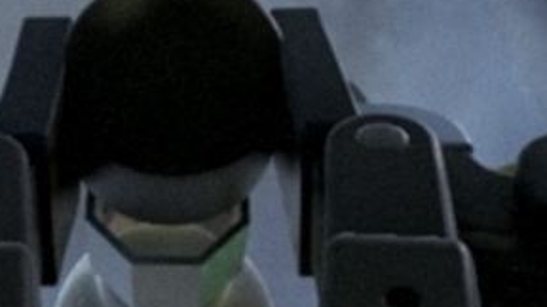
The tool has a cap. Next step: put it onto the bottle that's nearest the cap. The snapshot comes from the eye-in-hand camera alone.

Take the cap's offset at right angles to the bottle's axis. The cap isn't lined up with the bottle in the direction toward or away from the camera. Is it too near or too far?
Too far
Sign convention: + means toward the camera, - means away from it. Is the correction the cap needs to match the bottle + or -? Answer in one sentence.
The correction is +.
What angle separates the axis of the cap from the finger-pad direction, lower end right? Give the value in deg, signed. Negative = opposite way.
-1
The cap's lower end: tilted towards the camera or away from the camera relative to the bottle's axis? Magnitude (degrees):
7° away
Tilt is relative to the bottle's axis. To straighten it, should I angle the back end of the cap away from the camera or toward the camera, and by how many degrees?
Away from the camera, 7 degrees
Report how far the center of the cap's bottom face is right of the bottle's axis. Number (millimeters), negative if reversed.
0
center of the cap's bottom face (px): (172, 128)
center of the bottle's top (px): (168, 190)
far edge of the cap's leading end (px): (173, 38)
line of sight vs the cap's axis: 26°
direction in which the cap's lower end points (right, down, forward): [-0.03, 0.49, 0.87]
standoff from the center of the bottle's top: 5 mm
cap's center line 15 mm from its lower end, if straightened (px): (172, 67)
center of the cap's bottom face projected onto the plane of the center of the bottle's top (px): (171, 145)
